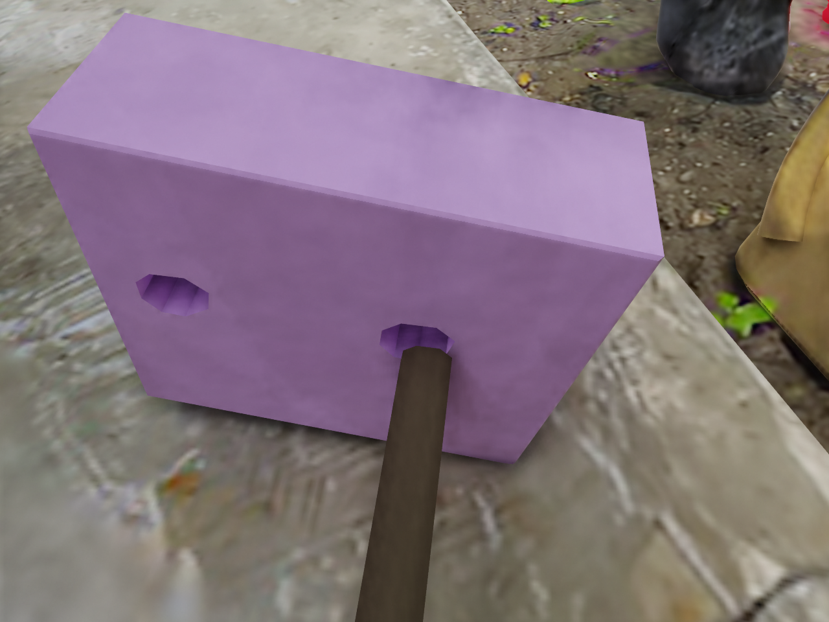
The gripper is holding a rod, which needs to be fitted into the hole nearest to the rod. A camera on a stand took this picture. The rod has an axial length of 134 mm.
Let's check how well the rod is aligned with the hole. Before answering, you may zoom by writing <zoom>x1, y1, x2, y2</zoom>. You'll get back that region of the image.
<zoom>270, 280, 590, 600</zoom>
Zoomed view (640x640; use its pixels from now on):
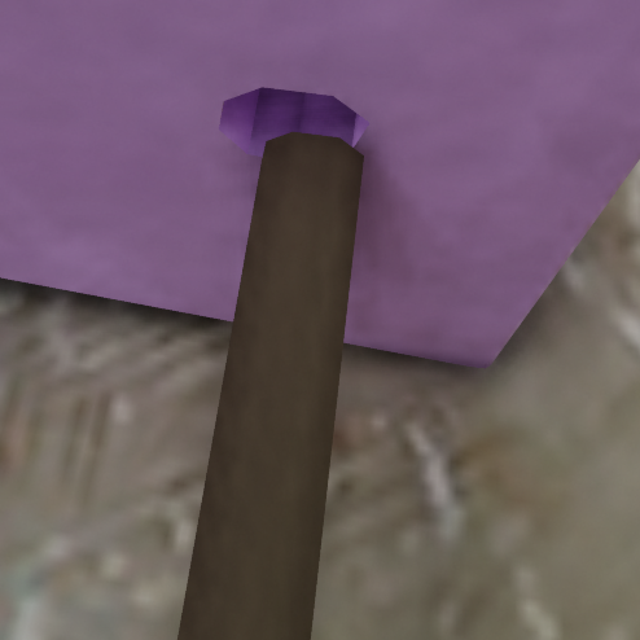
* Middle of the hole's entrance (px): [292, 127]
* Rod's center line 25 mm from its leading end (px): [284, 350]
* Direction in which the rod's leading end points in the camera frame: [0.13, -0.74, 0.66]
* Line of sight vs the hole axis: 56 degrees
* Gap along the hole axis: 2.7 mm
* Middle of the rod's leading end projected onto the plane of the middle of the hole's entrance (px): [315, 139]
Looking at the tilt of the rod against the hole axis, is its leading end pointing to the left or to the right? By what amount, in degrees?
0 degrees
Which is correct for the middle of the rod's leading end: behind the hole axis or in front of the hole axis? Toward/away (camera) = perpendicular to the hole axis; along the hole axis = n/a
Behind
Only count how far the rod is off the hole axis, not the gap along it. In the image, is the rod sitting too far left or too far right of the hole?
Right
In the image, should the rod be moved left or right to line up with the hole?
Left
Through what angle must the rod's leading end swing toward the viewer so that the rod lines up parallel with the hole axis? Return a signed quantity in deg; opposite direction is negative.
5
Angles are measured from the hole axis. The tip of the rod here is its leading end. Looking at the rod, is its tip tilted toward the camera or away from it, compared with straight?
away
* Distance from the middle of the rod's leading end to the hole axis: 3.4 mm
